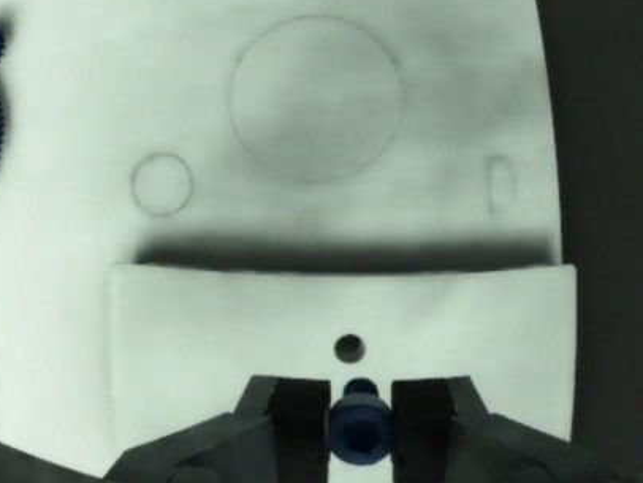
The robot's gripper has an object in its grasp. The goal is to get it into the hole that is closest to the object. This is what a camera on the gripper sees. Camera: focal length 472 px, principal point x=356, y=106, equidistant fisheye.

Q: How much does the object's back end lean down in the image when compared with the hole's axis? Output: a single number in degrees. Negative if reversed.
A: -1
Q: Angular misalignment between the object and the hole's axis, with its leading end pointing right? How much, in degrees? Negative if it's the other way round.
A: 6
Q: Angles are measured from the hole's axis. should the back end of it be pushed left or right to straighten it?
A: right
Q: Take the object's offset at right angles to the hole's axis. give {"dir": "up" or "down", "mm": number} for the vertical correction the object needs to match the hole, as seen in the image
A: {"dir": "up", "mm": 4.1}
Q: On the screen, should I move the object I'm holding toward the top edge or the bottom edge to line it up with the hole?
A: top
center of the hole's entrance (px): x=350, y=348
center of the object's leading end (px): x=360, y=392
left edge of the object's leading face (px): x=342, y=392
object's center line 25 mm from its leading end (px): x=359, y=430
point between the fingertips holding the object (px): x=360, y=406
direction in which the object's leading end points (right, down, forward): [0.02, 0.31, 0.95]
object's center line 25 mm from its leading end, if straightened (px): x=374, y=431
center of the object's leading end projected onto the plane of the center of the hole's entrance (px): x=349, y=361
